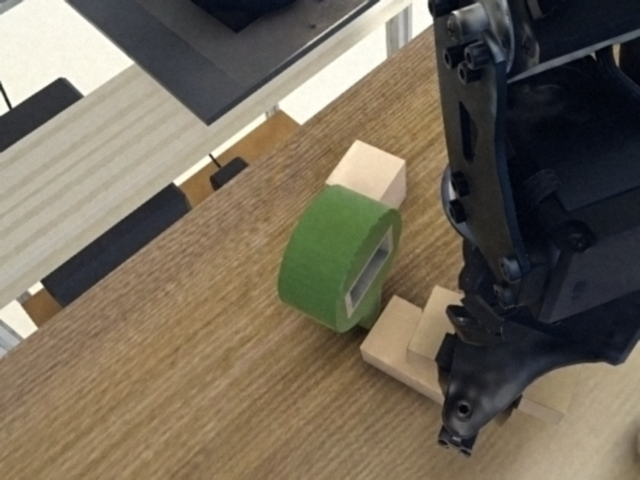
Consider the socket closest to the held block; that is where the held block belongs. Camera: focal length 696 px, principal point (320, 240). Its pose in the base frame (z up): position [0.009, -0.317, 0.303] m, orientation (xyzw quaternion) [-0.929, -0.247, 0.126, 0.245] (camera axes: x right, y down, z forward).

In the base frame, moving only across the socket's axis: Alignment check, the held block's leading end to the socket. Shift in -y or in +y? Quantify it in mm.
+y, 11.3 mm
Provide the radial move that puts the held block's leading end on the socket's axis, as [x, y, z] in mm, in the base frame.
[0.0, 11.3, -1.0]
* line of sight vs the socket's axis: 74 degrees
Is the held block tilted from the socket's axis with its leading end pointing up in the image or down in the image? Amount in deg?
down, 5 degrees
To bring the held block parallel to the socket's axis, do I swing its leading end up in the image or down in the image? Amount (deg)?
up, 5 degrees
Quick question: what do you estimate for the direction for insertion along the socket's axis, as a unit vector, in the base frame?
[-1.00, 0.00, 0.00]
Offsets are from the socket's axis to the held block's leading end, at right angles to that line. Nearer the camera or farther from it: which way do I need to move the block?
Farther from it.
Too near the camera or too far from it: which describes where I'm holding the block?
Too near the camera.
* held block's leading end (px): (420, 323)
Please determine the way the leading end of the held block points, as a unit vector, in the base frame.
[-1.00, -0.09, 0.00]
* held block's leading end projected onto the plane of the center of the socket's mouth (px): (356, 292)
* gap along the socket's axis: 29.1 mm
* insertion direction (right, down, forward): [-0.85, -0.40, 0.35]
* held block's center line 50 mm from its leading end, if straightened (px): (543, 383)
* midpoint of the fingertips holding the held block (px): (494, 357)
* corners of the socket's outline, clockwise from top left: (387, 233), (388, 253), (352, 310), (349, 292)
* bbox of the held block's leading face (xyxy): [405, 284, 434, 363]
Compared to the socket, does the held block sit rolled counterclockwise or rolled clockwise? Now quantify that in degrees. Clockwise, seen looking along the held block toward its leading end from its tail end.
counterclockwise, 2 degrees
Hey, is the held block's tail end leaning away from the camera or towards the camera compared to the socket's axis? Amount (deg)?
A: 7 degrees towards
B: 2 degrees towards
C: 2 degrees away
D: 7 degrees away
C
